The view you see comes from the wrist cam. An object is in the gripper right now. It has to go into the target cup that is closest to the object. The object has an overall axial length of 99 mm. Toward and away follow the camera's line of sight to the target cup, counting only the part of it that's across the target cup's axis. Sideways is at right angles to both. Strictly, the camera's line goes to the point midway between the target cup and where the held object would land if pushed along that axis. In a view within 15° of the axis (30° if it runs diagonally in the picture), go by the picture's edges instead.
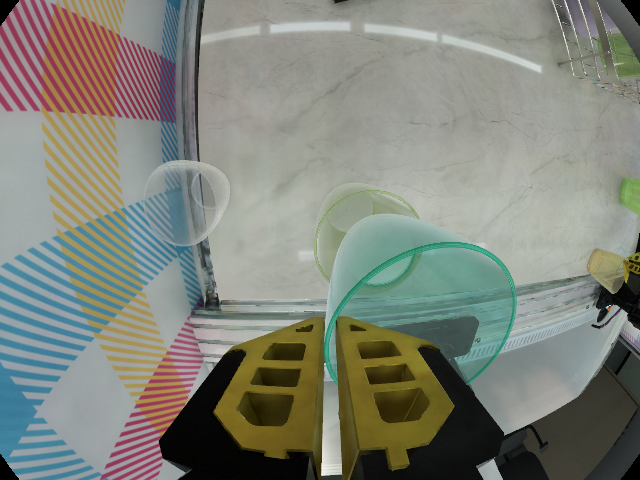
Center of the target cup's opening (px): (371, 247)
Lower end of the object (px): (378, 251)
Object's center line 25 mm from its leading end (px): (387, 265)
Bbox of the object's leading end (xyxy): [341, 213, 414, 285]
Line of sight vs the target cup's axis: 25°
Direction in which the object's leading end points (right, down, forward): [0.01, -0.30, 0.95]
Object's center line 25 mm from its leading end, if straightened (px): (388, 266)
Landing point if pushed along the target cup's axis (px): (377, 249)
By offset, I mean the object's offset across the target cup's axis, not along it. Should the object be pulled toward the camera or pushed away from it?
pulled
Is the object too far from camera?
Yes
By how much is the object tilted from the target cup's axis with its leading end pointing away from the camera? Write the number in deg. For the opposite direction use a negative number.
+3
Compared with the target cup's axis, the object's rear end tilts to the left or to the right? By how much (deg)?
0°
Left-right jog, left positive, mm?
3 mm
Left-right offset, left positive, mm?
-3 mm
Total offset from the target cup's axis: 5 mm
